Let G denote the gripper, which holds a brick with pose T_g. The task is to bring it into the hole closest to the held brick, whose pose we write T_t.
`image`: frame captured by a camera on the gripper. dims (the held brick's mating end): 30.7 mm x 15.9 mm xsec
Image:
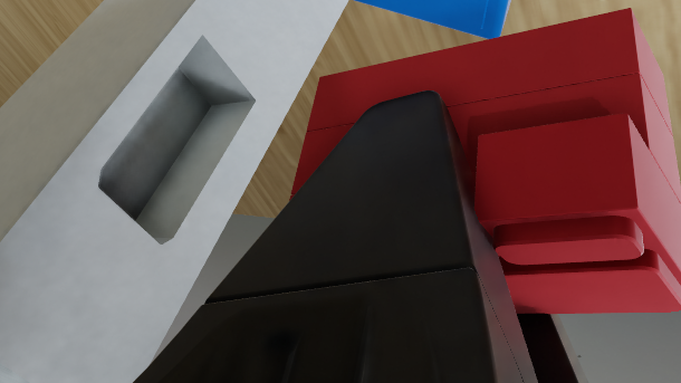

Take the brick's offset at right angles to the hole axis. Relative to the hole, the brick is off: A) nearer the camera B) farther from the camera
A
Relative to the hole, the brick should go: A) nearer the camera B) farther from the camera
B
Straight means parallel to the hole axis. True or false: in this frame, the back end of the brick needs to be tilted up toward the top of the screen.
False
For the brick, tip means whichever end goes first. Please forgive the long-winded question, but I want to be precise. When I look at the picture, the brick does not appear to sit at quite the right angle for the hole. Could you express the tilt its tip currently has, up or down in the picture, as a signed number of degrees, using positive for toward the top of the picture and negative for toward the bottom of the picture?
-4°
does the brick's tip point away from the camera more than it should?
no
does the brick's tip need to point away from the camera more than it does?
yes
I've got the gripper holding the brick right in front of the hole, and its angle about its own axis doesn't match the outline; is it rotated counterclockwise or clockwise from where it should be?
It's rotated 12° counterclockwise from where it should be.
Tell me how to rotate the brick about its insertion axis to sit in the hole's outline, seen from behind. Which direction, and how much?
Clockwise, 12 degrees
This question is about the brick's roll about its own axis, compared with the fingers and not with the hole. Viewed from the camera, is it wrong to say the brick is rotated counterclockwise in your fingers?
No
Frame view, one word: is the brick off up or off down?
down
